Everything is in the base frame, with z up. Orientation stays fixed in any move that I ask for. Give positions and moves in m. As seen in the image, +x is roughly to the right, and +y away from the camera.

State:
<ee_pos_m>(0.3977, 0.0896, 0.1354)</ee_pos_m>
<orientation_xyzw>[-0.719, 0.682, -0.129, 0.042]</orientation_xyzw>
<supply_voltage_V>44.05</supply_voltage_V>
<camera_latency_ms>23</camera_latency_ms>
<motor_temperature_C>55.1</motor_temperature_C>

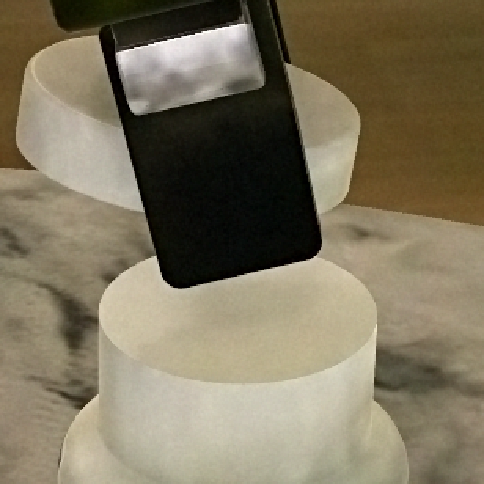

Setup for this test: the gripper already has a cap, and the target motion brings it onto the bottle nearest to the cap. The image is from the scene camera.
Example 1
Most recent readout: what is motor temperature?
55.1 C

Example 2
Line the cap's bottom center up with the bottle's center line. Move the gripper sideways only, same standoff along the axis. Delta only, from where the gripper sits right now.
(0.0082, 0.0066, 0.0000)

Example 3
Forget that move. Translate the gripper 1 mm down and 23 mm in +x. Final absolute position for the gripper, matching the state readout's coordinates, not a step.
(0.4207, 0.0896, 0.1344)
